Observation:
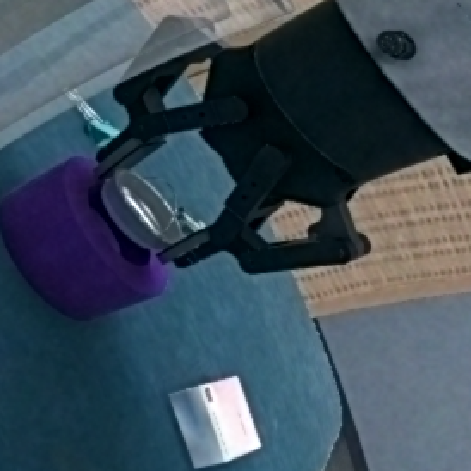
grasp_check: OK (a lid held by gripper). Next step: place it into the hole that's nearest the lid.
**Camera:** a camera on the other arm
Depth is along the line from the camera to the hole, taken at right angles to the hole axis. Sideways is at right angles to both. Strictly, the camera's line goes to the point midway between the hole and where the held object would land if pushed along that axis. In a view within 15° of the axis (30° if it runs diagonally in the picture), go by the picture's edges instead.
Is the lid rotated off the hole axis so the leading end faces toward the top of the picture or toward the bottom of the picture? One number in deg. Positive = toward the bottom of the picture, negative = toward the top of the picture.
7.3
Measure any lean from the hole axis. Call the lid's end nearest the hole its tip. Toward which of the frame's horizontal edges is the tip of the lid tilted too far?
Toward the bottom edge
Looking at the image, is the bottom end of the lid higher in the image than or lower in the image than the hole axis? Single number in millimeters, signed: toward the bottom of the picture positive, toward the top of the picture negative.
-1.0
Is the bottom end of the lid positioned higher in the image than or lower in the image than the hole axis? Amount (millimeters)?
Higher, 1.0 mm
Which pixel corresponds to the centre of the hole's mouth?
(120, 224)
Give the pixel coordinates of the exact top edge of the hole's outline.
(94, 183)
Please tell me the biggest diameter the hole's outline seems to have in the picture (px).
97 px
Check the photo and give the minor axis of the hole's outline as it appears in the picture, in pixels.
38 px
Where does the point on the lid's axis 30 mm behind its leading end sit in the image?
(173, 192)
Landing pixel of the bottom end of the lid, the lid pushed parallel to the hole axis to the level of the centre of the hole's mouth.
(120, 222)
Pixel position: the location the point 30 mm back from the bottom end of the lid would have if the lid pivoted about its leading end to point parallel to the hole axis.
(177, 198)
